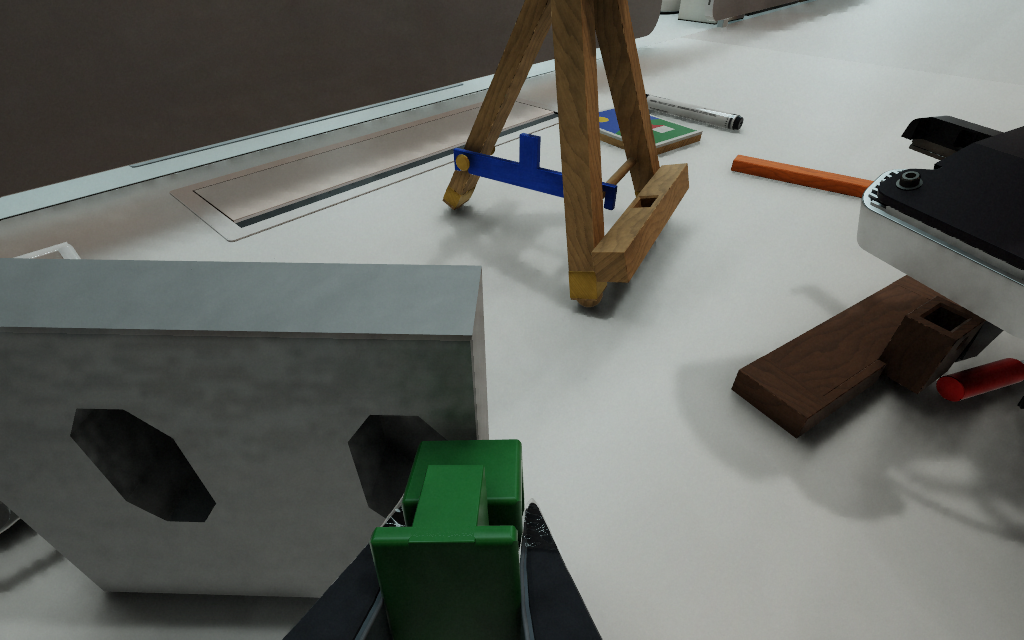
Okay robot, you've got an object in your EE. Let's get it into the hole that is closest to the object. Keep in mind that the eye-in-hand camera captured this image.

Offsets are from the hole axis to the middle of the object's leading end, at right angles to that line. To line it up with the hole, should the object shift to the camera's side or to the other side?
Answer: the other side
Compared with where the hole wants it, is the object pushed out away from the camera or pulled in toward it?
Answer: Pulled in
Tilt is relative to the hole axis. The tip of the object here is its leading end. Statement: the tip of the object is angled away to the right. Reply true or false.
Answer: true
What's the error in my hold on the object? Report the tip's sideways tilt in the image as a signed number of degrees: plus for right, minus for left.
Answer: 2°
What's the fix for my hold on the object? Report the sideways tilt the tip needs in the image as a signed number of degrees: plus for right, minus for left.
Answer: -2°
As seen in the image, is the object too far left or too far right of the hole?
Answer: Too far right
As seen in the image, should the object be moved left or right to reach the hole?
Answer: Left
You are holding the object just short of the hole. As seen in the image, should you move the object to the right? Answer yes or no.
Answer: No
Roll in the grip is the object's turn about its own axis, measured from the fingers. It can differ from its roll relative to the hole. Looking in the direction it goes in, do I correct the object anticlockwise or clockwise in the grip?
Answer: clockwise
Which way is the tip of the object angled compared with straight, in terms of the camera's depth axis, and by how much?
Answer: Away from the camera, 13°
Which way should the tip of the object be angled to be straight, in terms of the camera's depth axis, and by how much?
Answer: Toward the camera, 13°
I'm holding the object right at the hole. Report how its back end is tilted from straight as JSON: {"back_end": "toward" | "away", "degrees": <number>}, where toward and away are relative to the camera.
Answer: {"back_end": "toward", "degrees": 13}
